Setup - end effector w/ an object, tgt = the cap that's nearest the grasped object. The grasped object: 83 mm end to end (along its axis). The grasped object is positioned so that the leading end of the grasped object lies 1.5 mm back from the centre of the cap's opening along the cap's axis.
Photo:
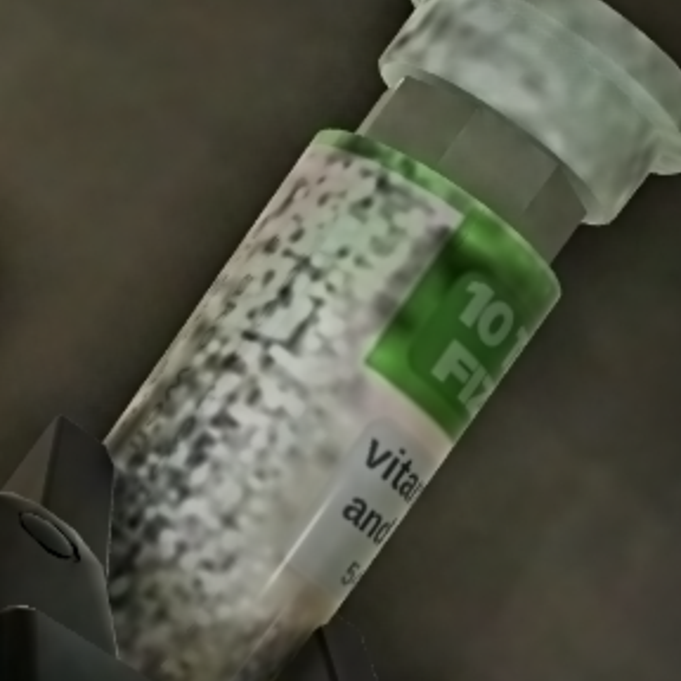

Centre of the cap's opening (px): x=492, y=143
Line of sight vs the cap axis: 79°
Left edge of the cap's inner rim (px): x=381, y=65

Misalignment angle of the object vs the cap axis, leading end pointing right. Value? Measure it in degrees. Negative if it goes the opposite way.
-1
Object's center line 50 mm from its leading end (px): x=191, y=556
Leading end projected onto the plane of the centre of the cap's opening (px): x=493, y=137
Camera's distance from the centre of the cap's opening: 16.4 cm
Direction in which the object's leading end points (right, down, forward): [0.58, -0.81, -0.04]
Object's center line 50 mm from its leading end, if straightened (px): x=186, y=548
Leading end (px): x=483, y=150

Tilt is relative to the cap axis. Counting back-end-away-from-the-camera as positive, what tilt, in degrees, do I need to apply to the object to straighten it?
5 degrees

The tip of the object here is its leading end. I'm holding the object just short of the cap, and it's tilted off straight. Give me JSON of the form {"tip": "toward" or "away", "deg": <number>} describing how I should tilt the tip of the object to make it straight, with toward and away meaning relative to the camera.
{"tip": "toward", "deg": 5}
